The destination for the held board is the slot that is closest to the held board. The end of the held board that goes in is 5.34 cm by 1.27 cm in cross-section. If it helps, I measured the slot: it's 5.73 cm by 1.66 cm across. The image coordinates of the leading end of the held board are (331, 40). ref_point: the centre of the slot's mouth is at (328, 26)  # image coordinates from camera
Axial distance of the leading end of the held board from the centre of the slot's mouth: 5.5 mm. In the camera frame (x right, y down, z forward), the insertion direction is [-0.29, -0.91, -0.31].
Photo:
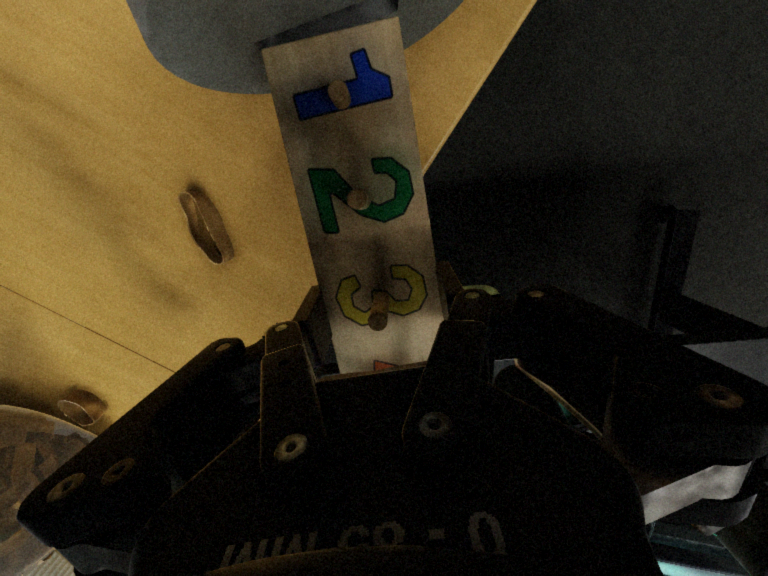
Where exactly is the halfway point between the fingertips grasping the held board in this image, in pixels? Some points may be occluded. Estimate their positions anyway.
(382, 290)
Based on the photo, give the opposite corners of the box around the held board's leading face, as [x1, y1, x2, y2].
[259, 14, 398, 63]
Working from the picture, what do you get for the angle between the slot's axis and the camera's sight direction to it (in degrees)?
67
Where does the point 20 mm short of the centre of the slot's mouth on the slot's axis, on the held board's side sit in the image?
(344, 82)
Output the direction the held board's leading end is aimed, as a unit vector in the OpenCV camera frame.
[-0.19, -0.96, -0.23]
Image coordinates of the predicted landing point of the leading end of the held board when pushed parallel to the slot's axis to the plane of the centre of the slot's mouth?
(326, 24)
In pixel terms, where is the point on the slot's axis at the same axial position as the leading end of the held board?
(332, 42)
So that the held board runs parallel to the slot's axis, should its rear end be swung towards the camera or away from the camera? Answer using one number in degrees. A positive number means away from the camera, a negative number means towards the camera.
5
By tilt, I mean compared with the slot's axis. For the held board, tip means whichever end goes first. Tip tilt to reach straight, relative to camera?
5° toward the camera.
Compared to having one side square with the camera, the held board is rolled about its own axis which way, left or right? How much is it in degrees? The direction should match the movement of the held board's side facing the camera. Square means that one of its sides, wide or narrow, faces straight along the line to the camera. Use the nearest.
5 deg left
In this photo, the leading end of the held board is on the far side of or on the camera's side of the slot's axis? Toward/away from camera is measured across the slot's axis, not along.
Camera's side
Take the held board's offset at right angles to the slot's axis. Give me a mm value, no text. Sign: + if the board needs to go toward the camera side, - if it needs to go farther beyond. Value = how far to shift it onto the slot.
-2.1
